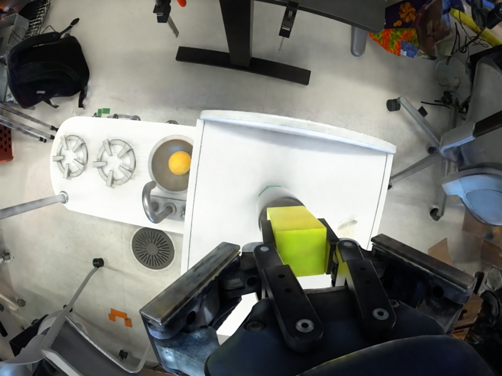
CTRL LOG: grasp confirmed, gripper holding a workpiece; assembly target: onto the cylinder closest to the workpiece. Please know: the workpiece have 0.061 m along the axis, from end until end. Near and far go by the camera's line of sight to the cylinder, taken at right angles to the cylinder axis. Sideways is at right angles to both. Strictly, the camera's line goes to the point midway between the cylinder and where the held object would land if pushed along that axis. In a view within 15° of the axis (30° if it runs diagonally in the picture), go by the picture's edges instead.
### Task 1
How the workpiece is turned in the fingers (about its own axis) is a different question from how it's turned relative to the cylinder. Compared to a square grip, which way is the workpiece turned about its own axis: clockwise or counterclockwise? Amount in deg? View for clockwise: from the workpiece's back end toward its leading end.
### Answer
1° counterclockwise
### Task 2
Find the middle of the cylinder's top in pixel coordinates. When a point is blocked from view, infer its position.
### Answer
(284,222)
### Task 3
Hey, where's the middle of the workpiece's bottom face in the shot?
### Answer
(285,224)
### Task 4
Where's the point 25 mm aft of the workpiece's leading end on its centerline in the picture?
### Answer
(291,234)
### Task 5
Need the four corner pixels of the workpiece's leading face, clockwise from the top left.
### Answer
(266,207), (304,205), (304,241), (267,243)
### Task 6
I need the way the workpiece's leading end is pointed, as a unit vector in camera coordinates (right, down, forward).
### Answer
[-0.02, -0.14, 0.99]
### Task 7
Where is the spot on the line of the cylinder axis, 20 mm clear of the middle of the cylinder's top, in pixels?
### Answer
(288,230)
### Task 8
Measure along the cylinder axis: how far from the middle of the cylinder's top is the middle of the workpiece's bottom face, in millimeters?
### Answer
Unclear at this size: roughly 0 to 21 mm. A closer look would settle it.
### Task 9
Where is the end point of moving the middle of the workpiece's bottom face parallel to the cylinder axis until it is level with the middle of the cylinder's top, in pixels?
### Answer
(283,220)
